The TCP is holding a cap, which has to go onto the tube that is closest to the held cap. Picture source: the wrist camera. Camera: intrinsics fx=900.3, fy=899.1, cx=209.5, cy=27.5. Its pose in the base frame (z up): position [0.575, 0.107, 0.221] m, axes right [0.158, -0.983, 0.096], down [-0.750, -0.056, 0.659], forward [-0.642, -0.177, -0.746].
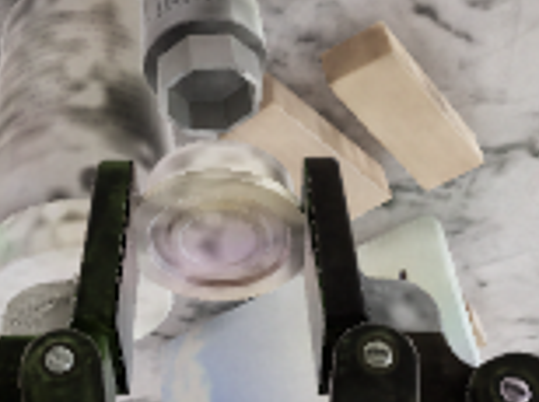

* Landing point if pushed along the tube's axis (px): [207, 95]
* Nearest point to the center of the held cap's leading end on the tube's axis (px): [223, 195]
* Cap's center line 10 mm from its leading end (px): [219, 231]
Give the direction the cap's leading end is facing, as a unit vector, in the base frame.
[-0.04, -0.14, -0.99]
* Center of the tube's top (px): [210, 100]
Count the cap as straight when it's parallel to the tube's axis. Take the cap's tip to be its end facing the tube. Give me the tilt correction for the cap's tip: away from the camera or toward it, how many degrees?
Toward the camera, 4°
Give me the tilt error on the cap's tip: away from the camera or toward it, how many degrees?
Away from the camera, 4°
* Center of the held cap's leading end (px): [220, 190]
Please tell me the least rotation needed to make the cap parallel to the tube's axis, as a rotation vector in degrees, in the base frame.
[8, -2, 0]
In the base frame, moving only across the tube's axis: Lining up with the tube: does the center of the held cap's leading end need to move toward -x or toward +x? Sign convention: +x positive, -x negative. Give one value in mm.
-1.4
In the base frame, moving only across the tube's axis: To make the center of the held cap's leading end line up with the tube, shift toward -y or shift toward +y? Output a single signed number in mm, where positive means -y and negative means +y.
0.9
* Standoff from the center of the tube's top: 26.1 mm
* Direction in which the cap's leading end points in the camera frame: [0.03, -0.61, 0.79]
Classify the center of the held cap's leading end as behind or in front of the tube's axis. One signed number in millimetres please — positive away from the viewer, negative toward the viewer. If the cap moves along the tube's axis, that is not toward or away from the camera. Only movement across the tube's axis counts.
-1.6
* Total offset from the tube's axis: 1.7 mm
